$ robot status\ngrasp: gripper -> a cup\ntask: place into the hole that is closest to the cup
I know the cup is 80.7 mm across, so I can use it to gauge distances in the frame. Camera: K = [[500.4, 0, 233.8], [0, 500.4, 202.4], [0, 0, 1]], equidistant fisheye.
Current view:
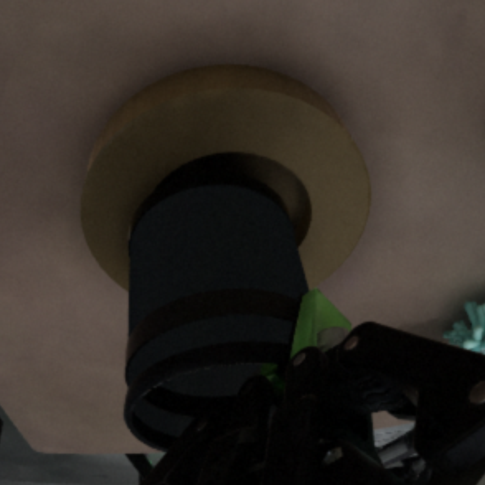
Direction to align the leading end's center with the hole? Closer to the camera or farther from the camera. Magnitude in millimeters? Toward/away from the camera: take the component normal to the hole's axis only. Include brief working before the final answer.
Leading end at (210, 236), hole at (228, 223)
Gap along the axis ≈ 4.2 mm
Pushed straight in, it lands at (210, 231)
Its miss has a component of 5.1 px farther from the camera
Scale that way ≈ 1.52 px/mm
Offset = 5.1 / 1.52 = 3.4 mm
Final answer: 3.4 mm closer
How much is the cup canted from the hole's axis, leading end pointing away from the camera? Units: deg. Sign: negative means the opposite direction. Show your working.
If it were straight, the cup would be seen about 42° from end-on
It's seen about 43° from end-on
Its tail end leans 43 - 42 = 1° farther from the camera, so its leading end points closer to the camera
Final answer: -1
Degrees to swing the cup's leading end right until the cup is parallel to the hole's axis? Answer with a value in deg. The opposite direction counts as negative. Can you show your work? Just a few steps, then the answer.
Leading end at (210, 236)
50 mm back along its center line: (220, 317)
If it were straight, that would be at (218, 316)
The difference has a component of 2.1 px right
At about 2.38 px/mm, that's 2.1 / 2.38 = 0.9 mm
Its tail end leans asin(0.9 / 50) = 1° that way, so its leading end points left
Final answer: 1
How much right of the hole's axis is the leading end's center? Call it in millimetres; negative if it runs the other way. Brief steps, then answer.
Leading end at (210, 236), hole at (228, 223)
Gap along the axis ≈ 4.2 mm
Pushed straight in, it lands at (210, 231)
Its miss has a component of 19.0 px left
Scale that way ≈ 2.02 px/mm
Offset = 19.0 / 2.02 = 9.4 mm
Final answer: -9.4
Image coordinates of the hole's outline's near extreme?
(221, 152)
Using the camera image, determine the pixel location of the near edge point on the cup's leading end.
(202, 170)
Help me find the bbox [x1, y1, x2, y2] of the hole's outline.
[143, 152, 311, 281]
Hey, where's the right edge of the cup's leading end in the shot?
(292, 226)
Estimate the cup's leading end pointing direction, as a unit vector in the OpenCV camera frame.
[-0.12, -0.63, 0.77]
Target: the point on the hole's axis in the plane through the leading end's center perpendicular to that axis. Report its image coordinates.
(229, 229)
